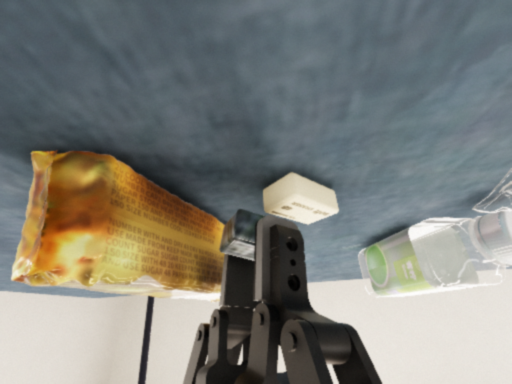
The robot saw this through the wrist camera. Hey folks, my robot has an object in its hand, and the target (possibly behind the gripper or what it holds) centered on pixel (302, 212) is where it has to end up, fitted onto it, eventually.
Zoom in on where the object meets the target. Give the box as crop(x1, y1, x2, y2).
crop(90, 120, 350, 380)
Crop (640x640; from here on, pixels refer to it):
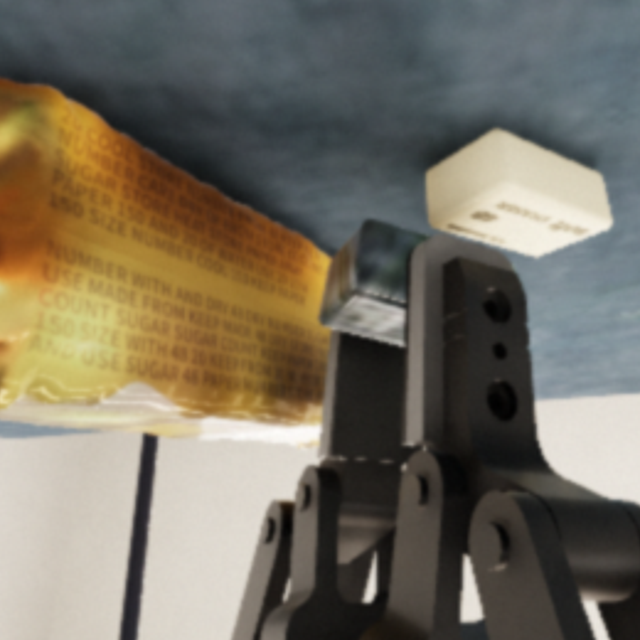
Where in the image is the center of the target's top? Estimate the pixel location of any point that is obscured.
[522, 228]
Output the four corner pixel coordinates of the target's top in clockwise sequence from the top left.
[426, 228], [504, 188], [616, 228], [536, 259]
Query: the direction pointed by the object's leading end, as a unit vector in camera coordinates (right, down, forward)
[0.11, -0.83, 0.55]
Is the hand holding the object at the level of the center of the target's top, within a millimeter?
No
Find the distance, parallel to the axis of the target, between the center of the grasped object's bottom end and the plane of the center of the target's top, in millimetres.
8.3 mm
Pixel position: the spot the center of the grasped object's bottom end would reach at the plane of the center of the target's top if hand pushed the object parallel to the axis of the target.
[417, 226]
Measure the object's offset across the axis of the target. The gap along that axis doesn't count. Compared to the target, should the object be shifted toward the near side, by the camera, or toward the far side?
Toward the far side, 7.5 mm.
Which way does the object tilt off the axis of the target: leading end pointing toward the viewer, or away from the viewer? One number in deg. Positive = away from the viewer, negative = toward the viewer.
+6
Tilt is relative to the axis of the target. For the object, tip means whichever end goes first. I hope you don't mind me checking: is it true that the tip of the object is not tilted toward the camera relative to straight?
Yes
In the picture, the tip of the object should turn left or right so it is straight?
left
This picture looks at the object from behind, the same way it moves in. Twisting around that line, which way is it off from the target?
Counterclockwise.
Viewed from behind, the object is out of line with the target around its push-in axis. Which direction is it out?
Counterclockwise
